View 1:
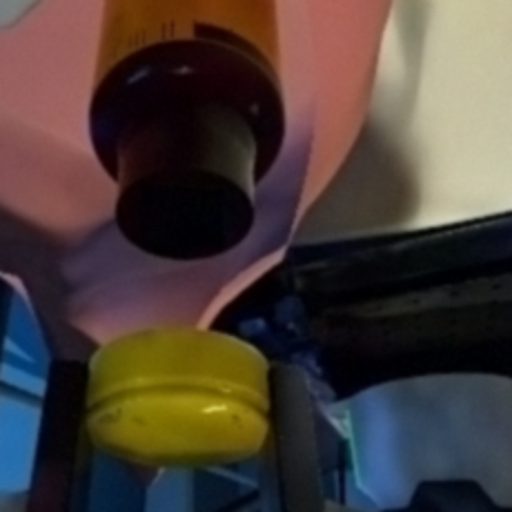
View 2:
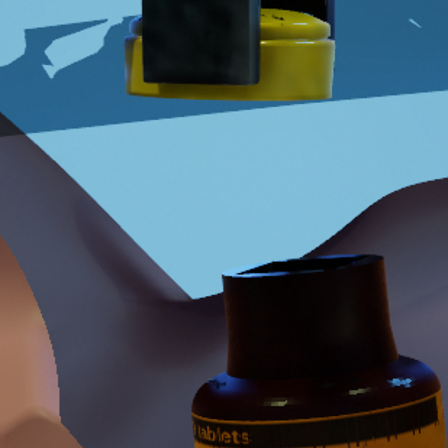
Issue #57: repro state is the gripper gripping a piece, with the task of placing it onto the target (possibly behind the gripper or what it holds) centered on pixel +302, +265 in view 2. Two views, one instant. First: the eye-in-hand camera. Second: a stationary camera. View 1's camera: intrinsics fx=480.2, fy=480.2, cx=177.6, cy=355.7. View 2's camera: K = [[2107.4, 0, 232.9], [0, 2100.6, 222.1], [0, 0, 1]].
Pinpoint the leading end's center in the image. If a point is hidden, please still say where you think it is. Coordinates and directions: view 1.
(179, 377)

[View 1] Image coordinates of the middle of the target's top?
(184, 220)

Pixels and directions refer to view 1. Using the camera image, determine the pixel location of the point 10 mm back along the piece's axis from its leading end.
(177, 419)

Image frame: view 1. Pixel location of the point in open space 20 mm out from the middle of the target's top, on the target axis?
(182, 295)

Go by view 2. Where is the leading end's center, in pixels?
(228, 95)

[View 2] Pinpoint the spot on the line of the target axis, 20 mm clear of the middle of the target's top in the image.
(292, 162)

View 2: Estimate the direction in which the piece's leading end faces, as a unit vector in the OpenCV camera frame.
[-0.02, 0.99, 0.11]

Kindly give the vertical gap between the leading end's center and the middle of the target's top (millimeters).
34.2

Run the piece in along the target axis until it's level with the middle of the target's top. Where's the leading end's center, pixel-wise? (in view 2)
(246, 268)

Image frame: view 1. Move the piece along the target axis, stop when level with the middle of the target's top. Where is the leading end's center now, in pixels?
(182, 250)

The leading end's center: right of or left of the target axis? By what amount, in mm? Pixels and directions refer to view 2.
11.0 mm left

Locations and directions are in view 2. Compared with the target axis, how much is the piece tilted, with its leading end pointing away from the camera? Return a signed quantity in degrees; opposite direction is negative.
2

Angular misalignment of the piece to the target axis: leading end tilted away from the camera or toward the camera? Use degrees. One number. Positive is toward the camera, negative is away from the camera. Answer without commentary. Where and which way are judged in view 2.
-2

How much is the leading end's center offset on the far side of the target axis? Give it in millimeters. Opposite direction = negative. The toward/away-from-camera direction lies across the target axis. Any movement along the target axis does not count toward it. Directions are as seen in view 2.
4.2

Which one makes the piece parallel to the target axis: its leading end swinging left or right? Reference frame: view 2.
right
